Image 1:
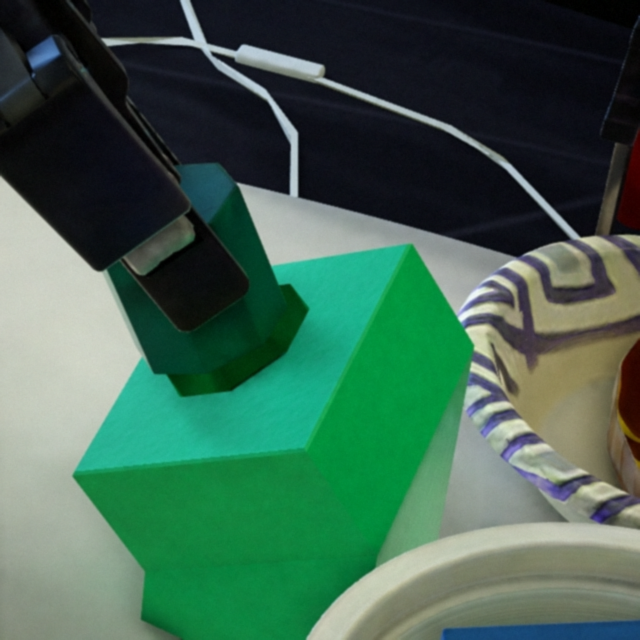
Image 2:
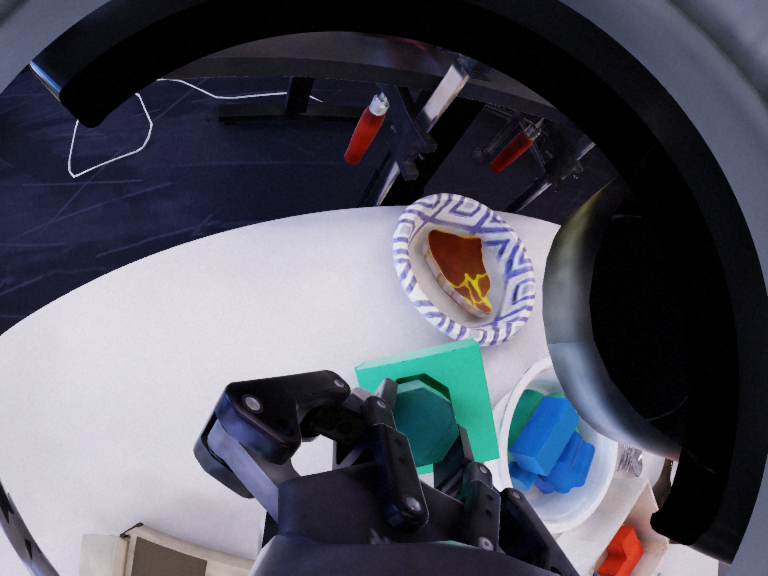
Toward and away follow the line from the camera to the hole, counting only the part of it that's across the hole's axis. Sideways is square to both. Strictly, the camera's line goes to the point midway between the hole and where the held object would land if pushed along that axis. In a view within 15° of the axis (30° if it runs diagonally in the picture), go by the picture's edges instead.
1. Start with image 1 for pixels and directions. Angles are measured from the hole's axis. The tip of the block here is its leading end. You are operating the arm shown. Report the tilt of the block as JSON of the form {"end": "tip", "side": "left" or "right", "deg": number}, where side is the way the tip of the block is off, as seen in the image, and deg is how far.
{"end": "tip", "side": "left", "deg": 10}
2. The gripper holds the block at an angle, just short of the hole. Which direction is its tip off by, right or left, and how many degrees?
Left, 10 degrees
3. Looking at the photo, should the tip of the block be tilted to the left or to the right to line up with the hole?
To the right.
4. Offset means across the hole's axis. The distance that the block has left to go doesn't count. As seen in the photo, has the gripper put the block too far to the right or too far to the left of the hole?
It has put it too far to the left.
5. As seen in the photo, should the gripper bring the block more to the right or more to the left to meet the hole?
It should bring it more to the right.
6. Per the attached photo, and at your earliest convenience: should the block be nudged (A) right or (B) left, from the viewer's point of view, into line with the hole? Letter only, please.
A
